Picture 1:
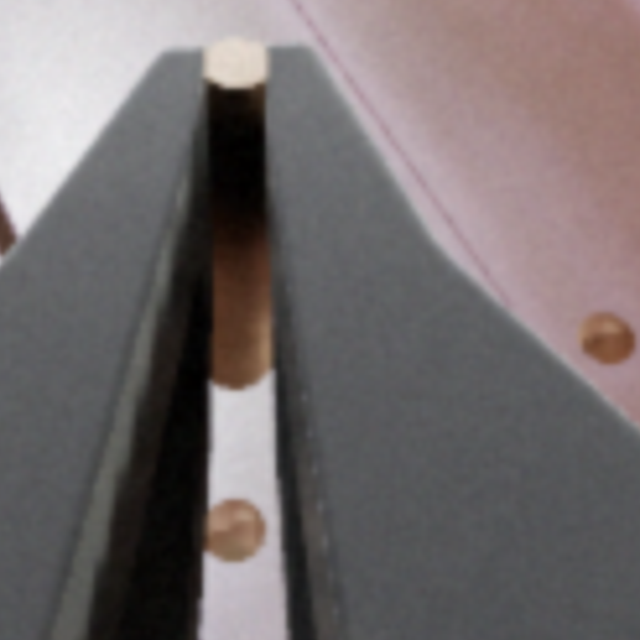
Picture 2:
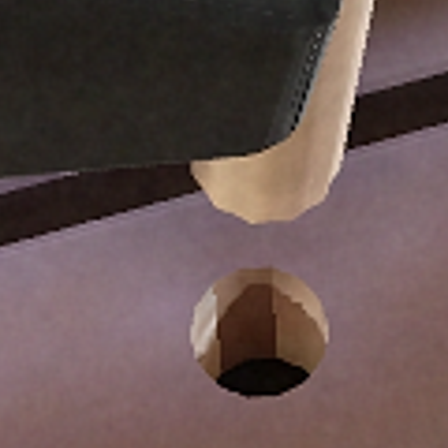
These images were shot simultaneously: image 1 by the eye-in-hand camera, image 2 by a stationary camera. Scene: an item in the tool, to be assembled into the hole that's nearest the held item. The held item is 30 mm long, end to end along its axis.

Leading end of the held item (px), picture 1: (236, 364)
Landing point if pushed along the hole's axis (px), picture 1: (231, 523)
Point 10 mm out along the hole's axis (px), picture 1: (235, 461)
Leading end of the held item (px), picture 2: (263, 157)
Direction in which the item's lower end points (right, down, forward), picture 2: [-0.08, 0.23, 0.97]
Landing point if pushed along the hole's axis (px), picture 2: (274, 331)
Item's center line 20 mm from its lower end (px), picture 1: (236, 172)
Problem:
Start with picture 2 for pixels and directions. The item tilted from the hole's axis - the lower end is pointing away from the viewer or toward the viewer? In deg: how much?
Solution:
0°
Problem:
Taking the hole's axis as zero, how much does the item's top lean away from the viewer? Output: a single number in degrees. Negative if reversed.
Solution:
0
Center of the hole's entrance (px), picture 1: (233, 530)
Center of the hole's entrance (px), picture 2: (259, 332)
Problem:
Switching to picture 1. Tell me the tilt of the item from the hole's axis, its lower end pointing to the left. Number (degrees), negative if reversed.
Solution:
-1
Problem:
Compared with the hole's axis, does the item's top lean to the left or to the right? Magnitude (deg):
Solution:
Left, 1°
